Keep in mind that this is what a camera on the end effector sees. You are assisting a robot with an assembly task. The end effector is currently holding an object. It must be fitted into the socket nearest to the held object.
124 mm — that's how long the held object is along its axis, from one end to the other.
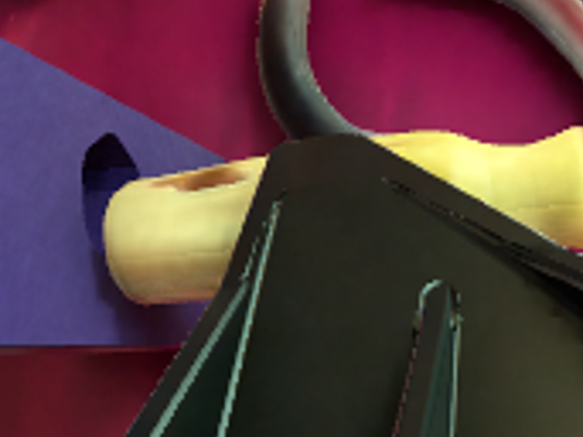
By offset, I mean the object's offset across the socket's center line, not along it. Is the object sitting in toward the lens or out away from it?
in
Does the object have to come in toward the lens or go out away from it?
out
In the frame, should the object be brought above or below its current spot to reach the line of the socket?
Above
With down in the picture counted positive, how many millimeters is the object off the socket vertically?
6.4 mm
